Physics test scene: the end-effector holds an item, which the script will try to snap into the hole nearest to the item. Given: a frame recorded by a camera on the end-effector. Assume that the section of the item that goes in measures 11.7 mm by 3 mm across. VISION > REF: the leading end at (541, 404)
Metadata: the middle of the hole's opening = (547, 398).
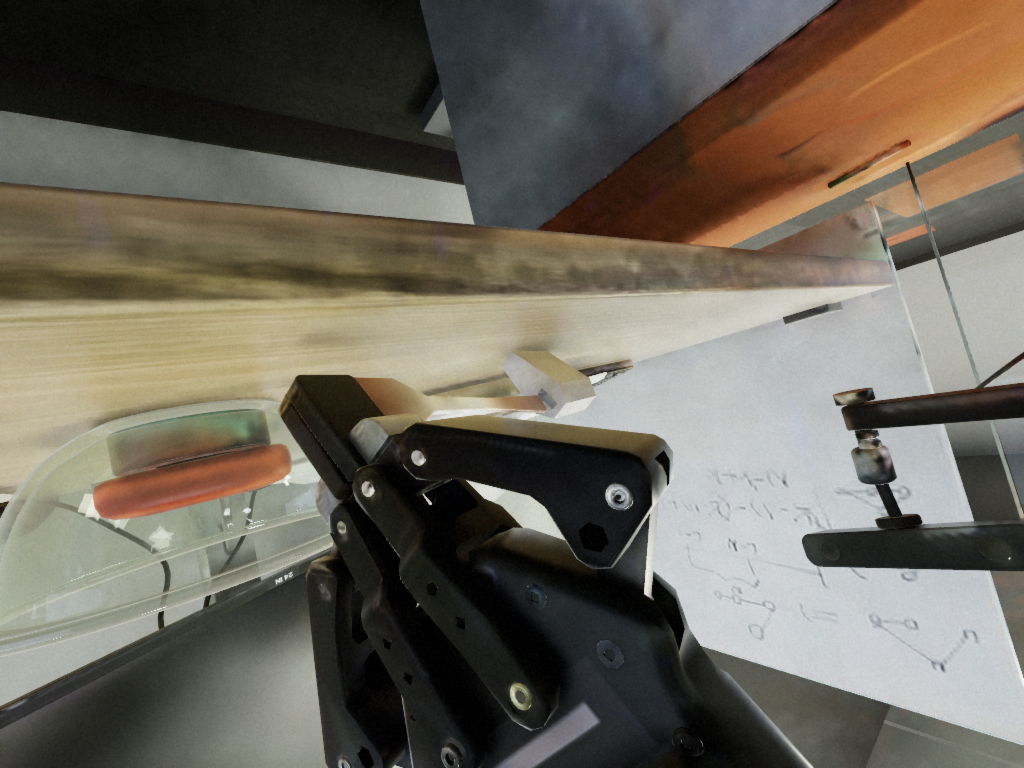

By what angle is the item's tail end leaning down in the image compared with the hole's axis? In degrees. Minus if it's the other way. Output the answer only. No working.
-5.4
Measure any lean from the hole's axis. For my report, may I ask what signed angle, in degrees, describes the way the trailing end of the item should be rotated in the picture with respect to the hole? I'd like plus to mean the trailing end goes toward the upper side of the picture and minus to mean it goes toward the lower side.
-5.4°
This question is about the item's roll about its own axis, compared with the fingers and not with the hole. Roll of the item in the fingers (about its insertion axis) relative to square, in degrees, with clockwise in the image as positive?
12.9°
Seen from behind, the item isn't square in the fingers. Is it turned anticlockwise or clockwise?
clockwise
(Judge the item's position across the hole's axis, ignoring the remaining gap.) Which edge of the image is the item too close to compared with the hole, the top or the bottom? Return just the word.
bottom
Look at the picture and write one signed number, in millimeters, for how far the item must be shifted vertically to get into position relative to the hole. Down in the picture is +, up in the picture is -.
-2.5 mm
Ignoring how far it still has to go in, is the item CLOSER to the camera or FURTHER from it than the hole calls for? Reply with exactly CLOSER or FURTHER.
FURTHER
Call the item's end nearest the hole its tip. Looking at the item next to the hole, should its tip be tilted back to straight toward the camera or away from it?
Its tip should be tilted back toward the camera.
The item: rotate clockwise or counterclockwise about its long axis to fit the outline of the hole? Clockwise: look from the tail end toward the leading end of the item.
counterclockwise
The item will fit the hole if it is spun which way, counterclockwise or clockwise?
counterclockwise
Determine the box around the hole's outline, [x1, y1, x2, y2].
[536, 387, 557, 409]
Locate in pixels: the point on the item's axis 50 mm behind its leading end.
(498, 404)
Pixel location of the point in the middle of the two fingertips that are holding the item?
(314, 391)
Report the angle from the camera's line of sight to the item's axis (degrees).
26.3 degrees
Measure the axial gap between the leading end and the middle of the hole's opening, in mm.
4.3 mm
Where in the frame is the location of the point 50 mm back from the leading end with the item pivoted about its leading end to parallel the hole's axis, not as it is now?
(494, 414)
